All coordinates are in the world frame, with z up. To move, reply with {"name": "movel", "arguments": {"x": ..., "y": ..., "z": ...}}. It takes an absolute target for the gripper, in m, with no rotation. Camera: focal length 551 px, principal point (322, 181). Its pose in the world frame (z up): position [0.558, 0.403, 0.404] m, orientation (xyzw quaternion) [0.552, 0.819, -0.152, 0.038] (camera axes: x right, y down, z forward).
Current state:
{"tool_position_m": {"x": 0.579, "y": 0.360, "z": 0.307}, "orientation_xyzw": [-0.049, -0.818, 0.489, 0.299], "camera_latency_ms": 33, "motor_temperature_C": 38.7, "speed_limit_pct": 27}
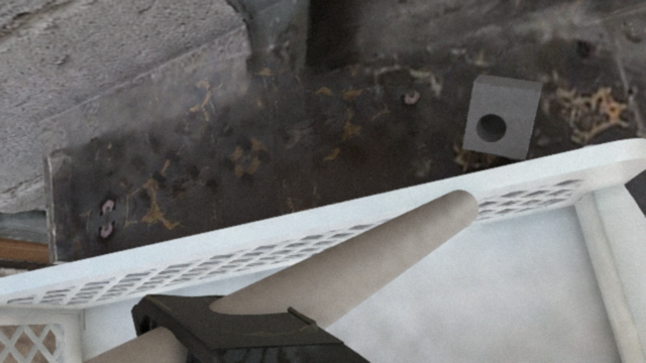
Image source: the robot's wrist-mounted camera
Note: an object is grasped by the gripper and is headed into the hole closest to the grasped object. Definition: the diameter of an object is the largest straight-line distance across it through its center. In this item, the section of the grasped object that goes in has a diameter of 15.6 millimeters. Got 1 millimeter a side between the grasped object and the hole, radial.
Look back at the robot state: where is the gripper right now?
{"x": 0.579, "y": 0.360, "z": 0.307}
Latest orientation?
[-0.049, -0.818, 0.489, 0.299]
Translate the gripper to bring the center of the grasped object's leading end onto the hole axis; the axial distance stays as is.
{"name": "movel", "arguments": {"x": 0.577, "y": 0.357, "z": 0.308}}
